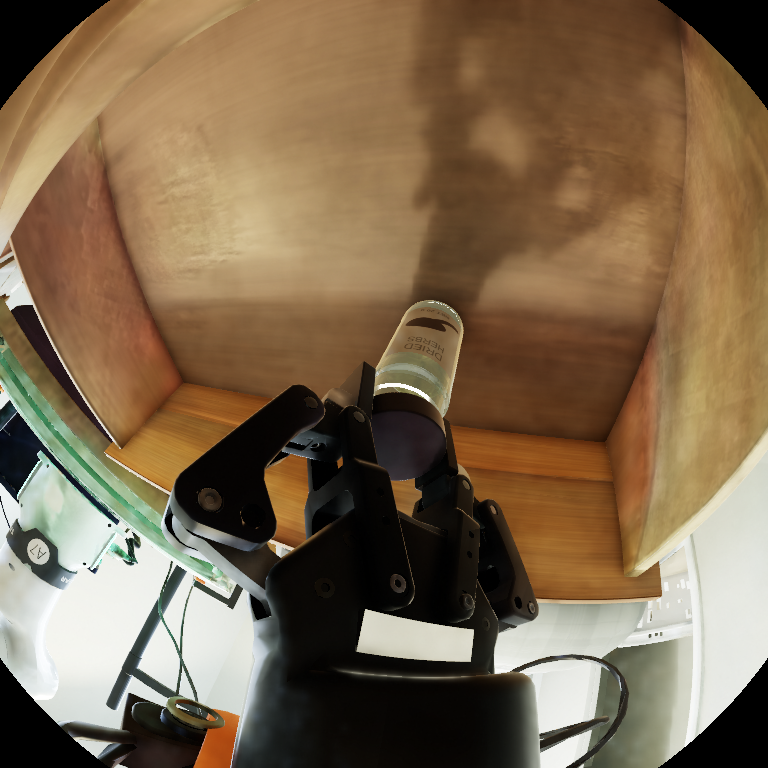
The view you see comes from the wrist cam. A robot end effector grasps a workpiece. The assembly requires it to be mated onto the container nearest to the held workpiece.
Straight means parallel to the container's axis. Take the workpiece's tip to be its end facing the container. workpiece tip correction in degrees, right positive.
14
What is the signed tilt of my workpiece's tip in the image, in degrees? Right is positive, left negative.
-14°
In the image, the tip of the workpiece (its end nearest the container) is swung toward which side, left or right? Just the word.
left
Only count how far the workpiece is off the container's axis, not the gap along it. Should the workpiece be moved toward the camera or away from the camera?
toward the camera
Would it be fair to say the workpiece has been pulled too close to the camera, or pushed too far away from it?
pushed
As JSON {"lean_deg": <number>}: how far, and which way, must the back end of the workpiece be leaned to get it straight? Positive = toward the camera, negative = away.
{"lean_deg": -9}
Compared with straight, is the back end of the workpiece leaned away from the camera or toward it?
Toward the camera
